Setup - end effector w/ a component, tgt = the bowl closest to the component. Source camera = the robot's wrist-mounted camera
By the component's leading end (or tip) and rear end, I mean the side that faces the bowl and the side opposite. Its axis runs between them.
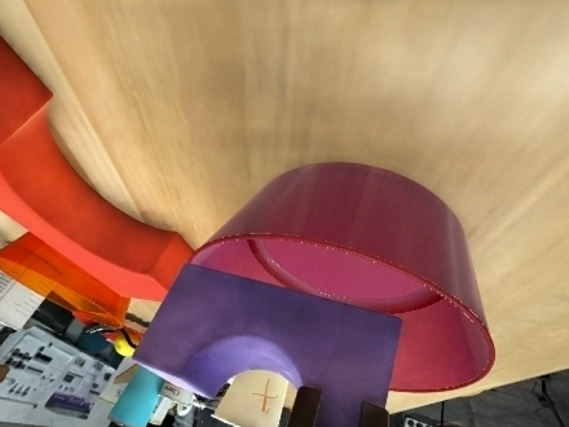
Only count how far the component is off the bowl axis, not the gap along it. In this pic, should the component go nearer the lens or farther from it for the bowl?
Farther
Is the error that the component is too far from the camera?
No
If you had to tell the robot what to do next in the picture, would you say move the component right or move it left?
I'd say move it right.
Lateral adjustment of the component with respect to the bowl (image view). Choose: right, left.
Right
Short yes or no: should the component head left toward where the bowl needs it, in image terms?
No
